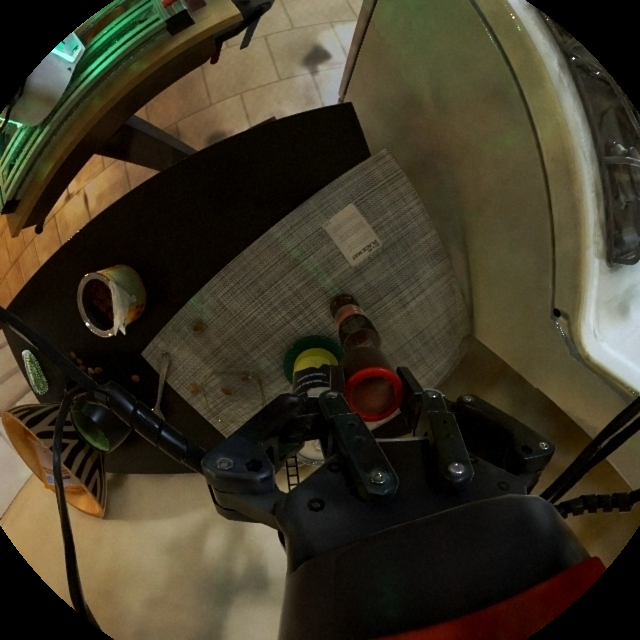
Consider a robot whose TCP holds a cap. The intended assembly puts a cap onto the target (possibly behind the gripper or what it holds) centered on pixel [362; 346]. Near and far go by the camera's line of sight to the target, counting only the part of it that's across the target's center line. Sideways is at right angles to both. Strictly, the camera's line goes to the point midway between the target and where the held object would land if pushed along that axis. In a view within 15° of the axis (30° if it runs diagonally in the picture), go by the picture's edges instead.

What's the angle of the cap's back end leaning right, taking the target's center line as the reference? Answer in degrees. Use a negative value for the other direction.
-2

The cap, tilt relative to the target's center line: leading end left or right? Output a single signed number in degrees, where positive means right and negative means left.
+2

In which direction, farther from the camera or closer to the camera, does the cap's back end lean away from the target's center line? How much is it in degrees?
Closer, 8°

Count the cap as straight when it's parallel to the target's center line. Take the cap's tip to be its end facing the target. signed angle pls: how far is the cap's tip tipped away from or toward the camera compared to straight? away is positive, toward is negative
+8°

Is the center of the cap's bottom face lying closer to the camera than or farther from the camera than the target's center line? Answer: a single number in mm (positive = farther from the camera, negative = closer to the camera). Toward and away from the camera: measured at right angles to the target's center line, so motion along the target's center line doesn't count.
+2.2

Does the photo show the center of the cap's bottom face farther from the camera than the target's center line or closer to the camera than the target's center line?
Farther
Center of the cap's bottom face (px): (364, 371)
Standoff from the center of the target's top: 32.0 mm
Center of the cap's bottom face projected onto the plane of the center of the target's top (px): (357, 351)
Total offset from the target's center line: 5.9 mm
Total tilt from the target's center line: 8°
